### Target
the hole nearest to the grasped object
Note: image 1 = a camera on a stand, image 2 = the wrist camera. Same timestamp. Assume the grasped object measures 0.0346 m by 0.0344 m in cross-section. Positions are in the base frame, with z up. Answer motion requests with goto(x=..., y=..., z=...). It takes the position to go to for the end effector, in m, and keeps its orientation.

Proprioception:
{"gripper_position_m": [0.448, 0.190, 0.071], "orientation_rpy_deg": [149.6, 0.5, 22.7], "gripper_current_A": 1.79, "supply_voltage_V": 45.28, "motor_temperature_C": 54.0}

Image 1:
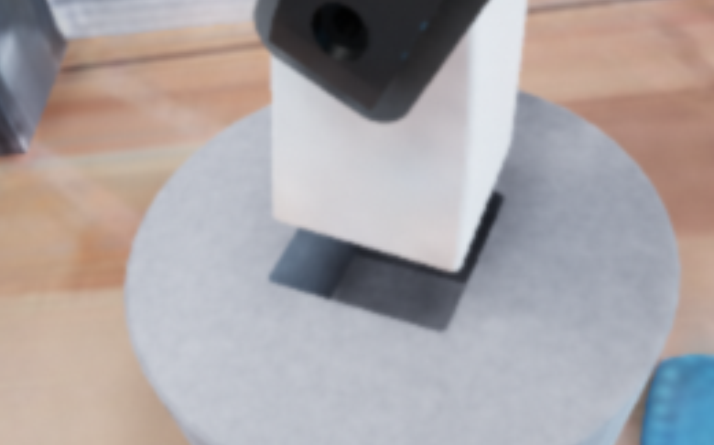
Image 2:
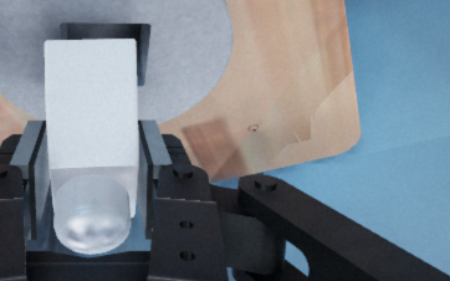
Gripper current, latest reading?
1.79 A

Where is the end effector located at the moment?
[0.448, 0.190, 0.071]
